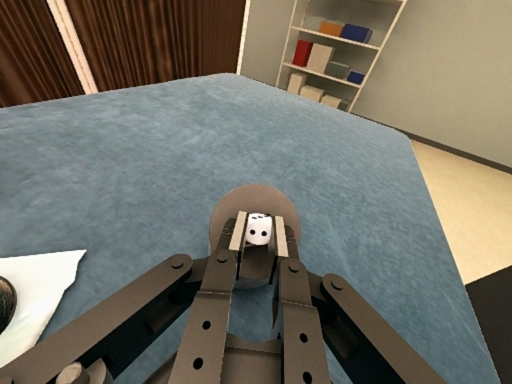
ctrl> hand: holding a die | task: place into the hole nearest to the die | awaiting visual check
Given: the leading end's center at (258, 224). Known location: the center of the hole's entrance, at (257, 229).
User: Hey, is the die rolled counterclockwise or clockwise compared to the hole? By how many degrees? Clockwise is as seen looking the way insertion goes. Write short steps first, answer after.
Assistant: Across its leading end, its midline runs from (247, 222) to (269, 226)
Matched to the hole, that would run from (247, 225) to (270, 224)
So it's rolled about 11° clockwise
Final answer: clockwise, 11 deg

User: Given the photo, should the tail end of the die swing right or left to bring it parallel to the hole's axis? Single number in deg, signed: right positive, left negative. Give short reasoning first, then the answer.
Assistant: Leading end at (258, 224)
10 mm back along its center line: (258, 229)
If it were straight, that would be at (262, 225)
The difference has a component of 3.4 px left
At about 1.43 px/mm, that's 3.4 / 1.43 = 2.4 mm
Its tail end leans asin(2.4 / 10) = 14° that way, so its leading end points right
Final answer: 14

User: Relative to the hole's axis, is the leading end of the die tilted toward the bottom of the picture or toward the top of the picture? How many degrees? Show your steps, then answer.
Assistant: Leading end at (258, 224)
10 mm back along its center line: (258, 229)
If it were straight, that would be at (262, 225)
The difference has a component of 4.3 px toward the bottom of the picture
At about 1.49 px/mm, that's 4.3 / 1.49 = 2.9 mm
Its tail end leans asin(2.9 / 10) = 17° that way, so its leading end points toward the top of the picture
Final answer: up, 17 deg

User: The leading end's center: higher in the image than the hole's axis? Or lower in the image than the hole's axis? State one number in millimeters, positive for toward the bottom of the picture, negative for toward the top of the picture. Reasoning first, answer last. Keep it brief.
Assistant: Leading end at (258, 224), hole at (257, 229)
Gap along the axis ≈ 3.5 mm
Pushed straight in, it lands at (257, 224)
Its miss has a component of 5.5 px toward the top of the picture
Scale that way ≈ 1.35 px/mm
Offset = 5.5 / 1.35 = 4.1 mm
Final answer: -4.1
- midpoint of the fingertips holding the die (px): (258, 231)
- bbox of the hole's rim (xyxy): [241, 213, 273, 247]
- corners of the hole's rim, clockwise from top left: (241, 216), (270, 213), (273, 243), (243, 247)
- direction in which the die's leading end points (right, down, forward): [0.04, -0.16, 0.99]
